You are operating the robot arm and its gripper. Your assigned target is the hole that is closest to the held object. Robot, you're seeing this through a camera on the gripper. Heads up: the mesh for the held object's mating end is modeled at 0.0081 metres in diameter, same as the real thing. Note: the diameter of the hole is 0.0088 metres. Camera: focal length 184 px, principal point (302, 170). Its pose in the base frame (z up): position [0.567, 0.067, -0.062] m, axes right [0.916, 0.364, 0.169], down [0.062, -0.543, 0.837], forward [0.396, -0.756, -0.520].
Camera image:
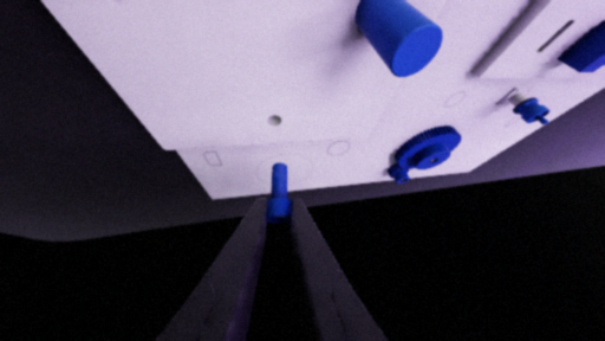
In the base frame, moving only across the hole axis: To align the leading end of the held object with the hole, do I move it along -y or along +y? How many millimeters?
2.0 mm -y
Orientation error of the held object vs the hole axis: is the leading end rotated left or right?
right
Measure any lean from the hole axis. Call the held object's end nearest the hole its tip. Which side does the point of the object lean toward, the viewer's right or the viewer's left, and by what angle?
The viewer's right, 7°
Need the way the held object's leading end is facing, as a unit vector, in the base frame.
[0.12, 0.02, -0.99]
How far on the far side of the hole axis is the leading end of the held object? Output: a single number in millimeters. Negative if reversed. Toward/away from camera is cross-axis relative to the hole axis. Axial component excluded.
-2.2
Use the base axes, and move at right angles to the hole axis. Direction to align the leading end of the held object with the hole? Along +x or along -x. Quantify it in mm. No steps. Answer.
1.1 mm +x
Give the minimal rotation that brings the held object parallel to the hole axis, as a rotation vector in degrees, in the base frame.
[-1, 7, 0]
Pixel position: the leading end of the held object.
(279, 167)
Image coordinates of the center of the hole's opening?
(274, 120)
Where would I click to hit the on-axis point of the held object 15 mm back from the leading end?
(279, 192)
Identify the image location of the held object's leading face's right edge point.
(287, 166)
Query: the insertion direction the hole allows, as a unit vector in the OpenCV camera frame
[-0.17, -0.84, 0.52]
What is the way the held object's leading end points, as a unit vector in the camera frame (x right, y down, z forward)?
[-0.05, -0.84, 0.55]
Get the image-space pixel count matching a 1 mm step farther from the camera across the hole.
1.2
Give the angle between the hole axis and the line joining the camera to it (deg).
43
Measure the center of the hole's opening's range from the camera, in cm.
12.5 cm
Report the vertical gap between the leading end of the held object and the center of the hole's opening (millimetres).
37.6
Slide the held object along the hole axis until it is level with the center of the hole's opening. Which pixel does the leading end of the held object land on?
(273, 118)
